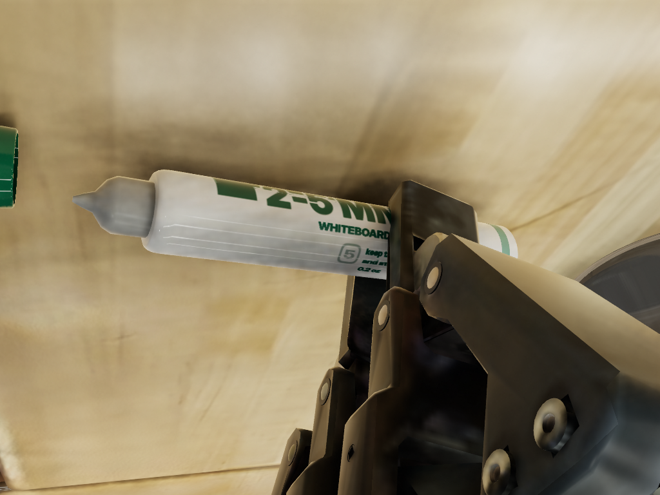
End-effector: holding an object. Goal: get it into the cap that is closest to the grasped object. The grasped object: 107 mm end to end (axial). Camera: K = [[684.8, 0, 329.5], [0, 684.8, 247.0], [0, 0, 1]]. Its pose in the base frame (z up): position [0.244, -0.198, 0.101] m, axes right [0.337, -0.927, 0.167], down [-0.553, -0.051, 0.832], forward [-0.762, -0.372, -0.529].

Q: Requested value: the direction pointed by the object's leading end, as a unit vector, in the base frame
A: [0.10, 1.00, -0.02]
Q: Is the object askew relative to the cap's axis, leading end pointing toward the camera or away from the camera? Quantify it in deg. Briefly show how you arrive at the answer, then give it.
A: If it were straight, the object would be seen about 91° from end-on
It's seen about 95° from end-on
Its back end leans 95 - 91 = 4° away from the camera, so its leading end points toward the camera
Answer: toward, 4 degrees
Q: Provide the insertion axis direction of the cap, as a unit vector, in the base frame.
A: [0.00, 1.00, 0.00]
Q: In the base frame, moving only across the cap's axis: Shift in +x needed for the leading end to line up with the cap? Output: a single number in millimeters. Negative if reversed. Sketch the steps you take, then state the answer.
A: Move down in the image ≈ -5.0 mm, along [-0.62, 0.00, 0.78]
Move away from the camera ≈ -1.6 mm, along [-0.78, 0.00, -0.62]
x: -5.0 × -0.62 + -1.6 × -0.78 = 4.3 mm
Answer: 4.3
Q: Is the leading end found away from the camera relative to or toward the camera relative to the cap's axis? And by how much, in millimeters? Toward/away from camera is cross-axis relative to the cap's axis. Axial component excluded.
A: Unclear from this view: probably between 5.0 mm toward and 9.0 mm away. I'd look again from closer, or from another side.
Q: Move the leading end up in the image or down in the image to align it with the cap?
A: up
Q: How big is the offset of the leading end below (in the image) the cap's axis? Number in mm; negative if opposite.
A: 5.0
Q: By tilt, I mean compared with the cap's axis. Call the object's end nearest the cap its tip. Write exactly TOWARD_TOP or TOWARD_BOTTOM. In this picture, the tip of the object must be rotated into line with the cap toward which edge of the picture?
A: TOWARD_BOTTOM
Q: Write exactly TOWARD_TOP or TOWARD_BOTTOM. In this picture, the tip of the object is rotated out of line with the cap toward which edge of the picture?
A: TOWARD_TOP
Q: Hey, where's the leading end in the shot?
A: (72, 198)
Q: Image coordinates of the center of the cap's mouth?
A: (15, 168)
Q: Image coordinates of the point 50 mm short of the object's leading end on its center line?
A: (302, 231)
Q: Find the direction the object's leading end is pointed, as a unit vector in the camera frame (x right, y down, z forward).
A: [-0.89, -0.12, -0.44]
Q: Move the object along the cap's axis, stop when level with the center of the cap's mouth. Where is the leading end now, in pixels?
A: (14, 194)
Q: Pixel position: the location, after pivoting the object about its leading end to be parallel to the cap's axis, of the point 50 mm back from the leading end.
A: (309, 215)
